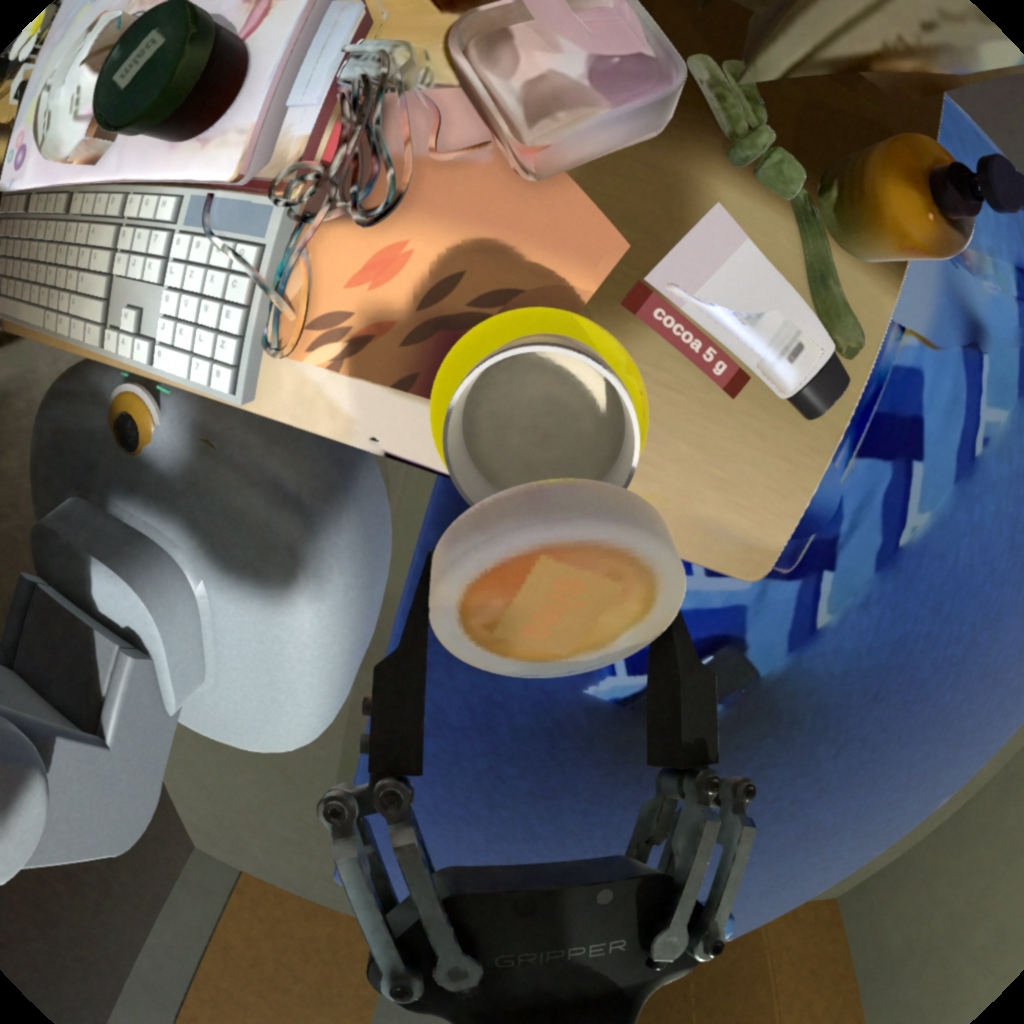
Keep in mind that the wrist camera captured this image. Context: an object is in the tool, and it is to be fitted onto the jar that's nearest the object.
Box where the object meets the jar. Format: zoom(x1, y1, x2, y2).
zoom(310, 210, 890, 790)
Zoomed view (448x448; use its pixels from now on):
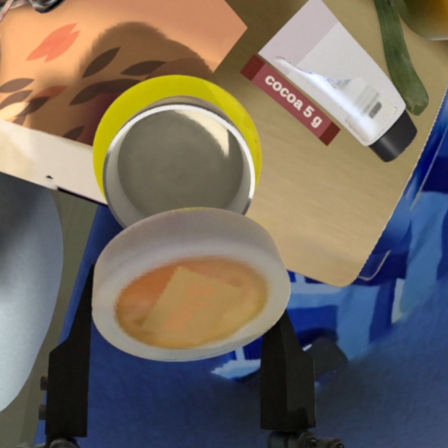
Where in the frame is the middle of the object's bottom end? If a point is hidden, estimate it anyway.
[188, 280]
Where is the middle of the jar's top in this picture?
[177, 182]
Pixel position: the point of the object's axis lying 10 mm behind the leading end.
[191, 302]
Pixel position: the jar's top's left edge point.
[101, 177]
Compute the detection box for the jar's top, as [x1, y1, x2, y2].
[102, 105, 253, 251]
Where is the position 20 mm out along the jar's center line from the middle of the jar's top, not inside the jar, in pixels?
[175, 198]
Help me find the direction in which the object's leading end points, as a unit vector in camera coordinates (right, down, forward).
[-0.07, -0.67, 0.74]
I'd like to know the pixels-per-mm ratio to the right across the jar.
2.5
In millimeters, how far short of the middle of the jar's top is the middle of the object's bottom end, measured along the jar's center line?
25.4 mm
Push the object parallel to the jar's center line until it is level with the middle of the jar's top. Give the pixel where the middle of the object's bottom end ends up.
[189, 249]
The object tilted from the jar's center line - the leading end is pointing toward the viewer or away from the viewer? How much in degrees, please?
17.7° toward
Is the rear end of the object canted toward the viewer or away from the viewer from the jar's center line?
away
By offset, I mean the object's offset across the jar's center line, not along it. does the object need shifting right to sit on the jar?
no
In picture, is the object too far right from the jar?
Yes
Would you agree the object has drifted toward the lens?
No
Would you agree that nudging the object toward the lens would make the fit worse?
No
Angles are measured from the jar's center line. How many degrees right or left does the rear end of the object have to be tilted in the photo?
9.8° left.
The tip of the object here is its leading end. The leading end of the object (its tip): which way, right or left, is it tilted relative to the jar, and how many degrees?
Left, 9.8°
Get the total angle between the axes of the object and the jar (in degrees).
20.2
